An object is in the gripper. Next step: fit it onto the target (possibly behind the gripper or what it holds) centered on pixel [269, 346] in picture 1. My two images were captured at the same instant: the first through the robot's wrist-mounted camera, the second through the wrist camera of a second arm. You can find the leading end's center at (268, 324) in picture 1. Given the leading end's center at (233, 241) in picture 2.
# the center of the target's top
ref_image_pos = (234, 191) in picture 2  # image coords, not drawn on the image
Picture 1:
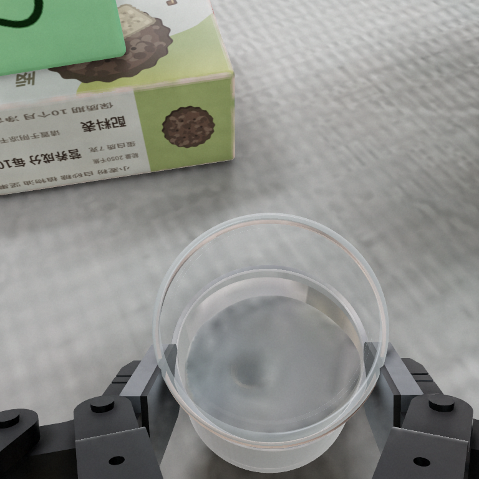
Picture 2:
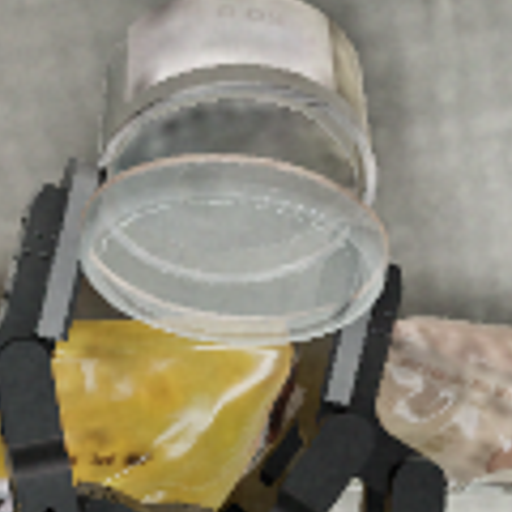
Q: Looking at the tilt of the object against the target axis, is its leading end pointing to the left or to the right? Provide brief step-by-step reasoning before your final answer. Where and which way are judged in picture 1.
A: Leading end at (268, 324)
10 mm back along its center line: (268, 314)
If it were straight, that would be at (270, 306)
The difference has a component of 1.4 px to the left
At about 3.89 px/mm, that's 1.4 / 3.89 = 0.4 mm
Its tail end leans asin(0.4 / 10) = 2° that way, so its leading end points to the right
Answer: right
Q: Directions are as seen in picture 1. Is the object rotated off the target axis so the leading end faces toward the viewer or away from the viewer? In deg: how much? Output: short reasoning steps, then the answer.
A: If it were straight, the object would be seen about 28° from end-on
It's seen about 15° from end-on
Its tail end leans 28 - 15 = 13° toward the viewer, so its leading end points away from the viewer
Answer: away, 13°
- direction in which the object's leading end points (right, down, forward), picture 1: [0.07, 0.40, 0.91]
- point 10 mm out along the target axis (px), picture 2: (235, 225)
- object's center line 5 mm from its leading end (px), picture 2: (230, 261)
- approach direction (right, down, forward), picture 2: [0.04, -0.75, 0.66]
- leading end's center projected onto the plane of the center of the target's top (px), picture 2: (231, 191)
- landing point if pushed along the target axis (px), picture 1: (267, 347)
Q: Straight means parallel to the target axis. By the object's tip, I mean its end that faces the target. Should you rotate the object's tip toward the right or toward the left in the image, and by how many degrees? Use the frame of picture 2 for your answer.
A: Toward the left, 7°
